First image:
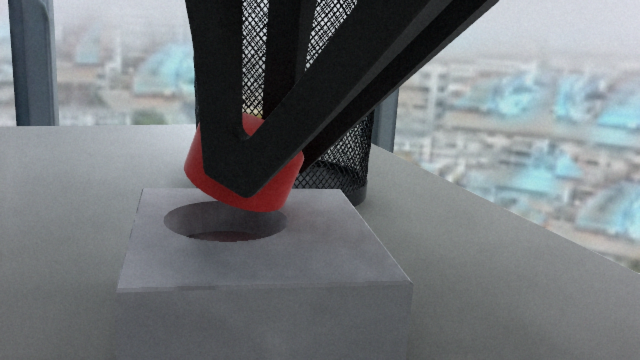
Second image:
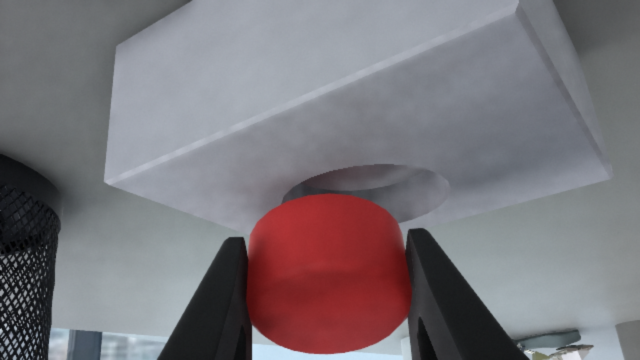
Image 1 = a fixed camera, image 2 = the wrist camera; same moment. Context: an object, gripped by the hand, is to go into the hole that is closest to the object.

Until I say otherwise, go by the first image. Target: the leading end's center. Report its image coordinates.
(235, 182)
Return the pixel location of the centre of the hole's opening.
(226, 219)
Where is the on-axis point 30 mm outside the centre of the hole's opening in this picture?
(229, 110)
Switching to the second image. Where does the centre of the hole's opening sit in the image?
(365, 201)
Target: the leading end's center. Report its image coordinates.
(325, 246)
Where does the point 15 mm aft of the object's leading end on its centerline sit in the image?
(330, 312)
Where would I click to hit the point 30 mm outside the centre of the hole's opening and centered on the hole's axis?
(382, 356)
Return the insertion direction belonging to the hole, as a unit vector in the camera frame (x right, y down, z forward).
[-0.07, -0.91, 0.41]
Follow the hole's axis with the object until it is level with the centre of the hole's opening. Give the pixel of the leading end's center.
(322, 208)
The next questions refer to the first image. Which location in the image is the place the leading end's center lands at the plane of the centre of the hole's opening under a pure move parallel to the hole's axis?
(235, 209)
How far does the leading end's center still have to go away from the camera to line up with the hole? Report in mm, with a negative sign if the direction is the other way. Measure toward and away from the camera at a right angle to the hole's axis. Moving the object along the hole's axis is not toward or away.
-8.6
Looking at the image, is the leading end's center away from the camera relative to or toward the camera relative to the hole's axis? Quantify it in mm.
away, 8.6 mm
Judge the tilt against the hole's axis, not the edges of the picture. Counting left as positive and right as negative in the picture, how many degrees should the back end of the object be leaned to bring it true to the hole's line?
18.3°
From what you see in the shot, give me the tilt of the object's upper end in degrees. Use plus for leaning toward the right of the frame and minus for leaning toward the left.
18.3°
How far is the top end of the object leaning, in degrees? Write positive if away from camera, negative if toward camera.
-9.9°
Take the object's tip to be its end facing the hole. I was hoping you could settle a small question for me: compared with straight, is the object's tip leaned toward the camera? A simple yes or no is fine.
No
